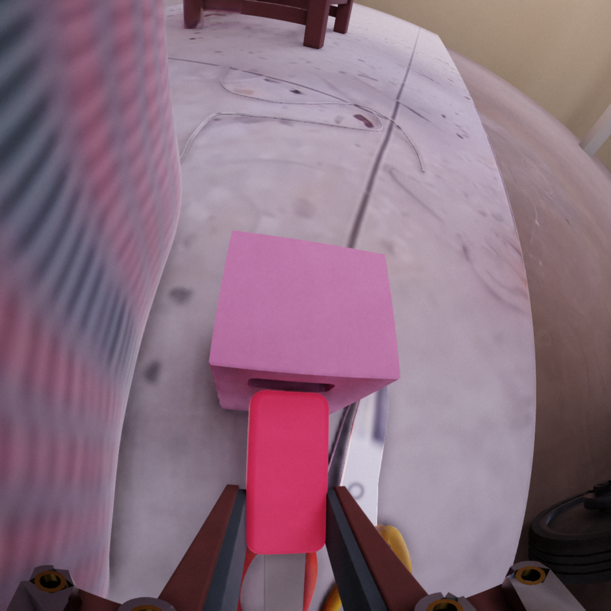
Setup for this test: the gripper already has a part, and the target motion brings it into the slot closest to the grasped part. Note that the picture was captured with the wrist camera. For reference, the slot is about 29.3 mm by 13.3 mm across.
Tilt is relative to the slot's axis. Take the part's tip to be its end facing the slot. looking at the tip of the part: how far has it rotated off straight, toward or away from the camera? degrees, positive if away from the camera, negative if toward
-6°
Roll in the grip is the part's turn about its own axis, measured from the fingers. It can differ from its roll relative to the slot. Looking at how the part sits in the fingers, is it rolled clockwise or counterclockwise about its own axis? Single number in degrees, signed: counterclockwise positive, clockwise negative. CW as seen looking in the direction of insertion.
-9
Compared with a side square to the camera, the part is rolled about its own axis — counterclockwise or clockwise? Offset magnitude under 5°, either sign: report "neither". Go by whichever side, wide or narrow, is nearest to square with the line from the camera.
clockwise
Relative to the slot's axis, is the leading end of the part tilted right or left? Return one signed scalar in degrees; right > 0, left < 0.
0
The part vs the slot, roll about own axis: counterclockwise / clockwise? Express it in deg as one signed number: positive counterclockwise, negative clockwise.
-1
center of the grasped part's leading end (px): (289, 392)
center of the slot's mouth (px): (290, 386)
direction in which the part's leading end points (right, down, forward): [0.02, -0.92, 0.38]
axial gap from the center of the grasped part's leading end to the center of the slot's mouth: 1.8 mm
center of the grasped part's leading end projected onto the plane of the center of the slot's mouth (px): (289, 387)
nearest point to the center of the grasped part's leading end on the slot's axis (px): (290, 391)
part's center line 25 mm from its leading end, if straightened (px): (287, 464)
